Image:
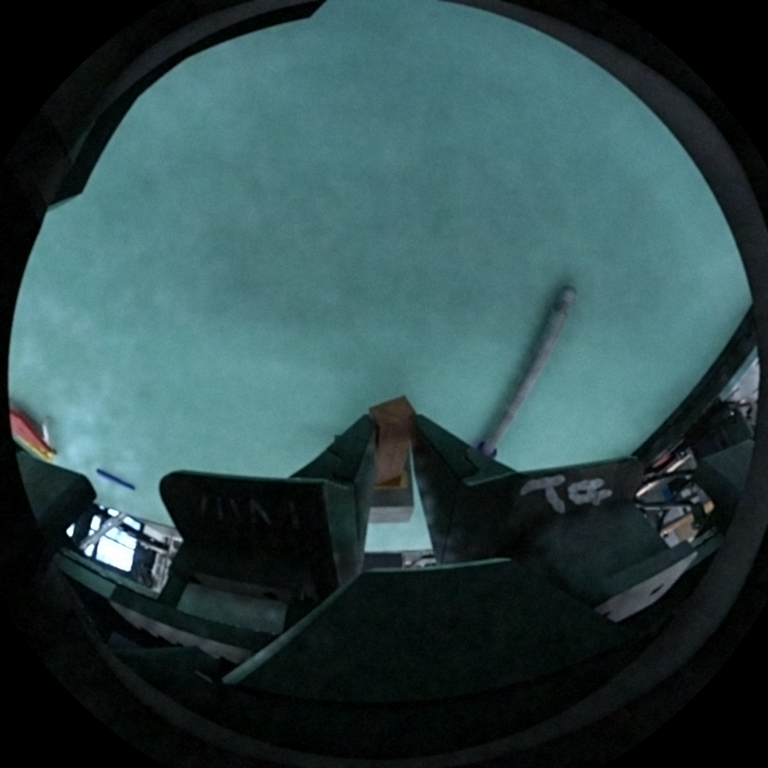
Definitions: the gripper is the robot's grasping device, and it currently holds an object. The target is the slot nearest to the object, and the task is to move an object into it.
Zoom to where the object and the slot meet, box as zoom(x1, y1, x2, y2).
zoom(330, 410, 430, 510)
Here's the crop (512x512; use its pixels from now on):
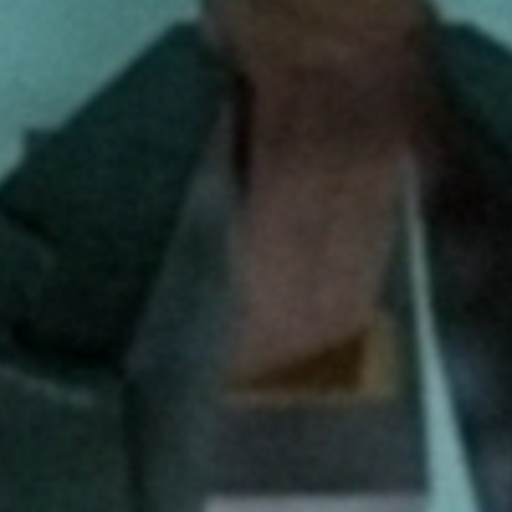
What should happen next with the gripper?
Roll the object 24.0 degrees clockwise, as seen from its back end. Then guide it straight in.
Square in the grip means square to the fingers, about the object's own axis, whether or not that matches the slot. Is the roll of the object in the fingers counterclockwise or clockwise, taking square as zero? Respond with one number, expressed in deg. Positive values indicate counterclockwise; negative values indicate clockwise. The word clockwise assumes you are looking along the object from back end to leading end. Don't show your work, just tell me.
24.1
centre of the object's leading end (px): [296, 342]
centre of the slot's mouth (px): [294, 356]
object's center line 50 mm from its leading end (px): [318, 34]
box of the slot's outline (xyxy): [212, 319, 378, 394]
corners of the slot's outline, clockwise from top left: [212, 321], [374, 319], [378, 391], [212, 394]
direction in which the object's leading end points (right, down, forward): [-0.02, 0.67, 0.74]
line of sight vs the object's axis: 24.5 degrees
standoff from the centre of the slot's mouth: 4.3 mm
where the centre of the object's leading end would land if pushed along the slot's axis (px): [294, 360]
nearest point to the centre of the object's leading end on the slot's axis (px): [296, 338]
